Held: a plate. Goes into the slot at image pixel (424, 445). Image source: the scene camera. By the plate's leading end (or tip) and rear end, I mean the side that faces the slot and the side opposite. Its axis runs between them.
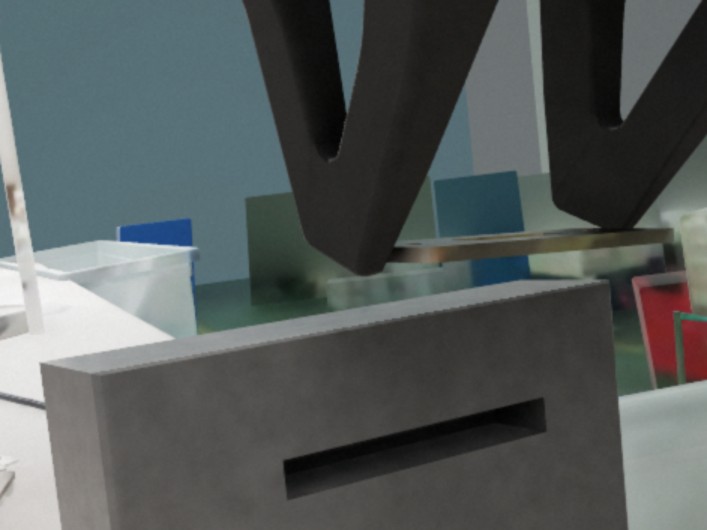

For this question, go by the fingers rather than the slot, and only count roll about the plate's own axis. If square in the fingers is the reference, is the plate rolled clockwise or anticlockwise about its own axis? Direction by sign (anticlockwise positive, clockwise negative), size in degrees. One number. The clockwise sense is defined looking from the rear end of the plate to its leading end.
-4
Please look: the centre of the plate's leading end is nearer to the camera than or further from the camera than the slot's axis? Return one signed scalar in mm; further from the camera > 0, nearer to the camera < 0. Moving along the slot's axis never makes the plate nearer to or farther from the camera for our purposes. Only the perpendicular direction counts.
1.3
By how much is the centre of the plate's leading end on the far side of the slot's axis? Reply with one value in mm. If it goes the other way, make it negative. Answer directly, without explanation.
1.3
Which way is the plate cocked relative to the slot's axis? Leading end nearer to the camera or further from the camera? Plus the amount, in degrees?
Nearer, 1°
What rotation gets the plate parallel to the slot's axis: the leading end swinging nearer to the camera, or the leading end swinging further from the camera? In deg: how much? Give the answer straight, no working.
Further, 1°
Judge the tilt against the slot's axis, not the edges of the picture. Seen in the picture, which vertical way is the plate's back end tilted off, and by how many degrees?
Down, 2°
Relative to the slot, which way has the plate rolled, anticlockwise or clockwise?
Clockwise
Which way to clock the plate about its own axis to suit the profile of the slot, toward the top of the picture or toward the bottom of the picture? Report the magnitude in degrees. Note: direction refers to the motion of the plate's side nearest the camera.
Down, 3°
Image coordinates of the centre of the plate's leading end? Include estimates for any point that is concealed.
[458, 243]
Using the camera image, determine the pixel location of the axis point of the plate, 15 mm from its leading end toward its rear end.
[533, 243]
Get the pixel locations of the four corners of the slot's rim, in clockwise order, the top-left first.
[282, 460], [543, 396], [546, 431], [287, 500]
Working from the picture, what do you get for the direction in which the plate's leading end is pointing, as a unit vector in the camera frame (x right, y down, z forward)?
[-0.49, -0.07, 0.87]
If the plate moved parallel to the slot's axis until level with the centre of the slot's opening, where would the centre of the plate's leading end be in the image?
[447, 243]
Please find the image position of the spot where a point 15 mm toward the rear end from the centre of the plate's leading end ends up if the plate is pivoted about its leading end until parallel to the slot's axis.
[531, 239]
